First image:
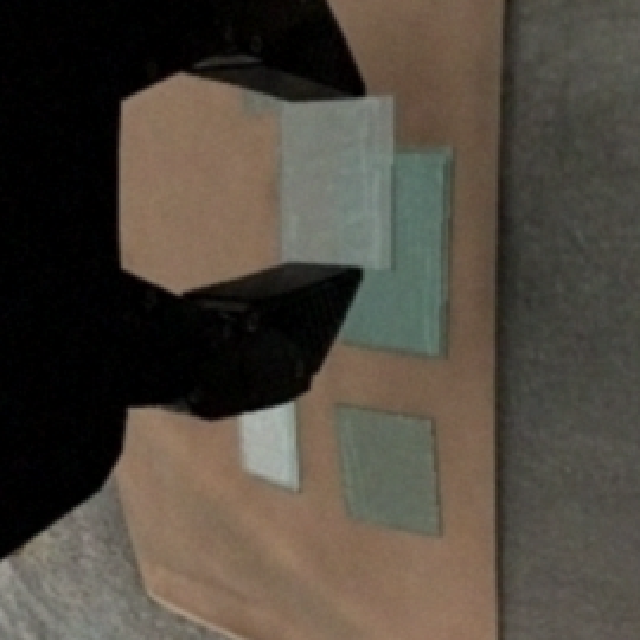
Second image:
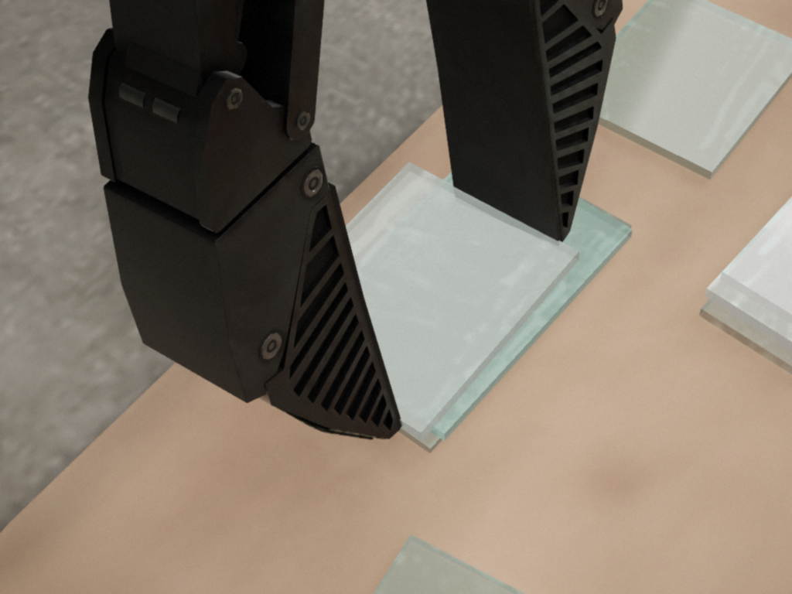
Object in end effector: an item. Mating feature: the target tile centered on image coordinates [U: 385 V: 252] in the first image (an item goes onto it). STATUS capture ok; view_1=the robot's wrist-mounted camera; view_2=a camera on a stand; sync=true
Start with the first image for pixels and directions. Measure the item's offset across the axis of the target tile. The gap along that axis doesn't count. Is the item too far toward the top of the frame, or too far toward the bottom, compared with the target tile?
Too far toward the top

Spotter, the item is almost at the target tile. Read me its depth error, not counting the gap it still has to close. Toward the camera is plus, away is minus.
-2 mm

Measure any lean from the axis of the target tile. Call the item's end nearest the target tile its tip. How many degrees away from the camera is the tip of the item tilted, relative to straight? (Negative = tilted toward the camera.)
3°

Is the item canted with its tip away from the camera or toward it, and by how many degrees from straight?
Tip away from the camera, 3°

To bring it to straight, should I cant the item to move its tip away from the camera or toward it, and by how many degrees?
Tip toward the camera, 3°

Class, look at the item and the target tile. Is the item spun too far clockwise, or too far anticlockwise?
anticlockwise

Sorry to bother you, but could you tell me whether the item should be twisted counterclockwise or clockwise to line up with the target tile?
Clockwise
